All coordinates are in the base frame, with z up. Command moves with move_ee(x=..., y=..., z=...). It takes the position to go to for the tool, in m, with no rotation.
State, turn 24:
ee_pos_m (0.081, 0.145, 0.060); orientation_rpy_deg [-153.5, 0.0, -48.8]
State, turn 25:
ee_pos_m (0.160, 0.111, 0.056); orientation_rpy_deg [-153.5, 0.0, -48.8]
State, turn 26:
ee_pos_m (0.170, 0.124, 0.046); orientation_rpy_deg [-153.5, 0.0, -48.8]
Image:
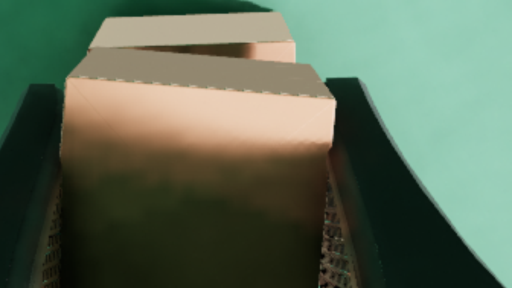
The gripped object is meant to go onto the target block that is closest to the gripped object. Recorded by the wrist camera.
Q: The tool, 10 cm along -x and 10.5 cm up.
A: move_ee(x=0.070, y=0.124, z=0.151)
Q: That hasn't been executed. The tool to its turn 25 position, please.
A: move_ee(x=0.160, y=0.111, z=0.056)
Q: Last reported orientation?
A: [-153.5, 0.0, -48.8]
